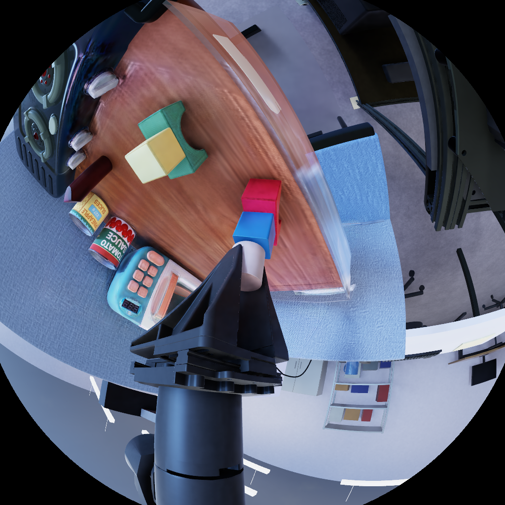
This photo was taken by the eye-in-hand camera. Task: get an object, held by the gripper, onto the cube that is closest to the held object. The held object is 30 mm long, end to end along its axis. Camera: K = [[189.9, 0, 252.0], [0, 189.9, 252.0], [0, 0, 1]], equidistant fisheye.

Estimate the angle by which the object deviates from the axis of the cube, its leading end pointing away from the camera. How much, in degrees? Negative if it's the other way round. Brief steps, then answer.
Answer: If it were straight, the object would be seen about 57° from end-on
It's seen about 51° from end-on
Its tail end leans 57 - 51 = 6° towards the camera, so its leading end points away from the camera
Final answer: 6
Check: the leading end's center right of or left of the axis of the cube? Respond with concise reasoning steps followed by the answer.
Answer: Leading end at (248, 252), cube at (252, 248)
Gap along the axis ≈ 3.1 mm
Pushed straight on, it lands at (249, 249)
Its miss has a component of 2.3 px left
Scale that way ≈ 1.18 px/mm
Offset = 2.3 / 1.18 = 1.9 mm
Final answer: Left
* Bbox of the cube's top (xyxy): [231, 235, 270, 259]
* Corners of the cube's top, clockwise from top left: (231, 235), (268, 238), (270, 259), (238, 255)
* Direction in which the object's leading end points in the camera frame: [0.14, -0.77, 0.63]
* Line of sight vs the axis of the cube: 56 degrees
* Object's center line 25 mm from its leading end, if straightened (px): (240, 278)
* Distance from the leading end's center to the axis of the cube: 3.5 mm
